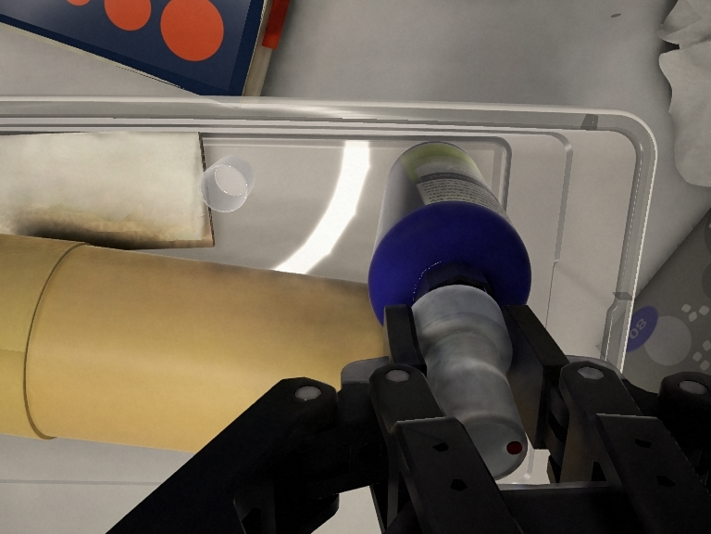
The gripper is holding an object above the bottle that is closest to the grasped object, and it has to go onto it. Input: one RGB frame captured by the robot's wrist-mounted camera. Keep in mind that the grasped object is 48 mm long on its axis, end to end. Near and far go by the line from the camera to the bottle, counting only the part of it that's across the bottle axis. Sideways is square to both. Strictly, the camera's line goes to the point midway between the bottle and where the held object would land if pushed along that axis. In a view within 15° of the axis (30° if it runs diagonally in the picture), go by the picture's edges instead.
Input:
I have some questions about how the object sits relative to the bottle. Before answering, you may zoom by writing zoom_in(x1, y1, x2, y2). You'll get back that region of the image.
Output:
zoom_in(300, 240, 580, 520)
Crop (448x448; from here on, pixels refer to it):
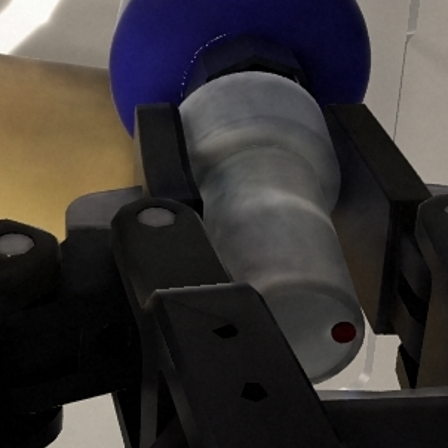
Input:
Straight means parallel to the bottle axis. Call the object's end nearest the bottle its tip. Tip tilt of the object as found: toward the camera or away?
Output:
As found, the tip is tilted 8° toward the camera.
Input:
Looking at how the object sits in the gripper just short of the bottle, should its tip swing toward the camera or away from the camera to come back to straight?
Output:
Its tip should swing 8° away from the camera.
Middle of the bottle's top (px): (256, 116)
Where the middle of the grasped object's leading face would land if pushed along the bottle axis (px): (243, 135)
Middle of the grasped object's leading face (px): (245, 140)
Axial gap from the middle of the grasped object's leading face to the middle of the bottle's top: 2.2 mm
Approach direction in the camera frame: [0.00, -0.33, 0.95]
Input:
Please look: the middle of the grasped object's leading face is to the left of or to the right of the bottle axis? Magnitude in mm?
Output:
Left, 3.3 mm
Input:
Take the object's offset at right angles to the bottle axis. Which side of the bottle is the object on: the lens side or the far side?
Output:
the far side
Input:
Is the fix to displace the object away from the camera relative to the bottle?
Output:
No
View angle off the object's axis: 34 degrees
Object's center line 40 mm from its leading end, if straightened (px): (289, 264)
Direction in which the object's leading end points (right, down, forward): [-0.03, -0.45, 0.89]
